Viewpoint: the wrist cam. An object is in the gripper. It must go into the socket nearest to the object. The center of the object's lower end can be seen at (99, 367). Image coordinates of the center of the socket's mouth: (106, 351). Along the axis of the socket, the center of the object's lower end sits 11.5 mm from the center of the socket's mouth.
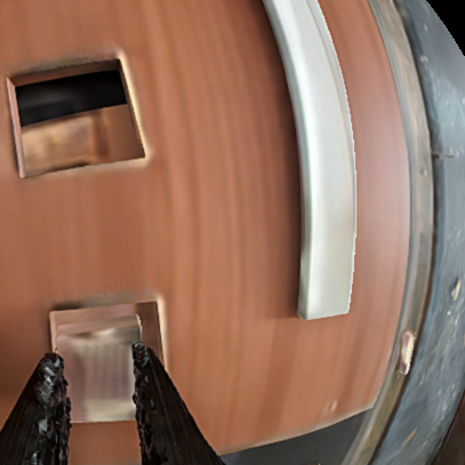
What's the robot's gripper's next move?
Tilt the object's back end 8° to the near side, pivoting on its leading end. Shift the object 2.1 mm right. Then guide it straight in.
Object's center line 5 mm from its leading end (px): (99, 379)
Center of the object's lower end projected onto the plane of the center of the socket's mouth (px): (99, 348)
